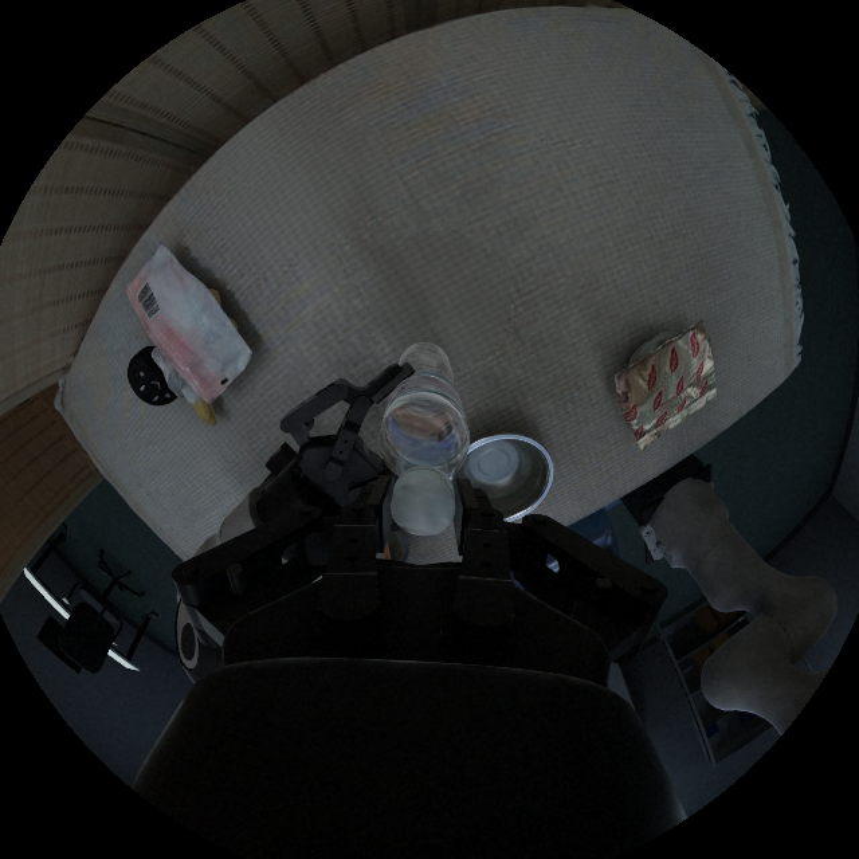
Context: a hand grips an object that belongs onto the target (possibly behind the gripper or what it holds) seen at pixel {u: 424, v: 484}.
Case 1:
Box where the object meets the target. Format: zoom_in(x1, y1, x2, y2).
zoom_in(350, 420, 490, 560)
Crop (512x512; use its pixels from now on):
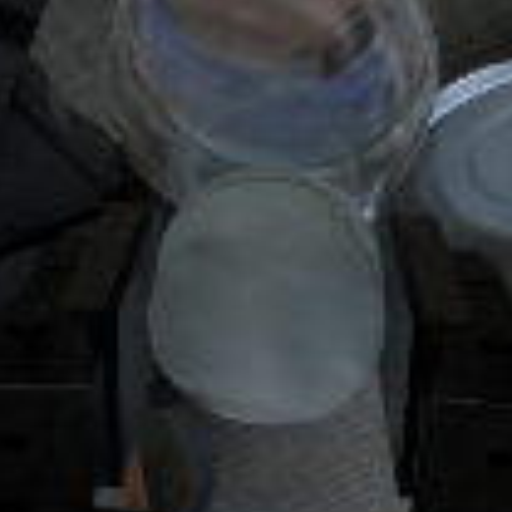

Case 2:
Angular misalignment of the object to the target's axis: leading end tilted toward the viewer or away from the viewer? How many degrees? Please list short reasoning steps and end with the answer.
Leading end at [269, 269]
10 mm back along its center line: [266, 307]
If it were straight, that would be at [270, 318]
The difference has a component of 10.2 px toward the viewer
At about 5.83 px/mm, that's 10.2 / 5.83 = 1.7 mm
Its rear end leans asin(1.7 / 10) = 10° that way, so its leading end points away from the viewer
Answer: away, 10 deg

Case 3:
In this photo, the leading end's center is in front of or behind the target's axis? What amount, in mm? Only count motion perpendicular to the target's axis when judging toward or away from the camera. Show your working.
Leading end at [269, 269], target at [273, 234]
Gap along the axis ≈ 5.2 mm
Pushed straight on, it lands at [269, 246]
Its miss has a component of 11.9 px away from the viewer
Scale that way ≈ 5.69 px/mm
Offset = 11.9 / 5.69 = 2.1 mm
Answer: behind, 2.1 mm
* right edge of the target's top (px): [364, 233]
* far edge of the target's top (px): [273, 303]
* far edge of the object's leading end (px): [270, 364]
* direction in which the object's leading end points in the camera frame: [0.02, -0.30, 0.95]
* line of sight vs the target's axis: 37 deg
